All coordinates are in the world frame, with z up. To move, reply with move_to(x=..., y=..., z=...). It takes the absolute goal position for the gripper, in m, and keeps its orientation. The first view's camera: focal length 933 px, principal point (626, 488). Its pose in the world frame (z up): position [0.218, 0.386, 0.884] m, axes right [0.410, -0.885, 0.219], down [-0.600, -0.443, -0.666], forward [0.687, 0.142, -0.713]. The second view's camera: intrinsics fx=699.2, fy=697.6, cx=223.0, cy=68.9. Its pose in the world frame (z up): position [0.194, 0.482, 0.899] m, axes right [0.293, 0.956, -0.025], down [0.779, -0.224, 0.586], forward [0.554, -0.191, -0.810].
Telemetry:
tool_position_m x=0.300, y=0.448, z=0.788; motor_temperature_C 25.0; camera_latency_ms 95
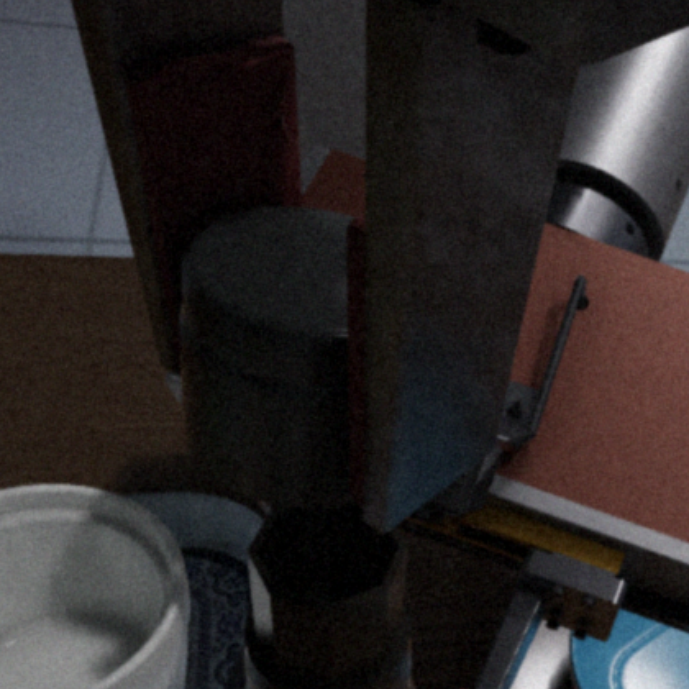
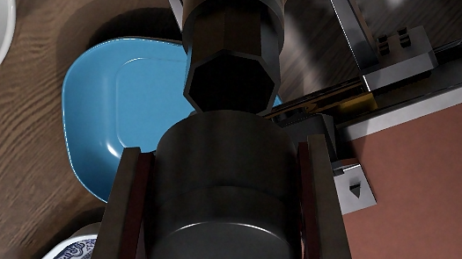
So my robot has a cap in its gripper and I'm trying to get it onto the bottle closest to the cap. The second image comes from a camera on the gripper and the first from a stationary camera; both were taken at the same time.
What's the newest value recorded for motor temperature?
25.0 C
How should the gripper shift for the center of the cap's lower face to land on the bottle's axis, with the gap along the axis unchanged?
move_to(x=0.304, y=0.447, z=0.788)
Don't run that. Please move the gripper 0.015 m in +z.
move_to(x=0.300, y=0.448, z=0.803)
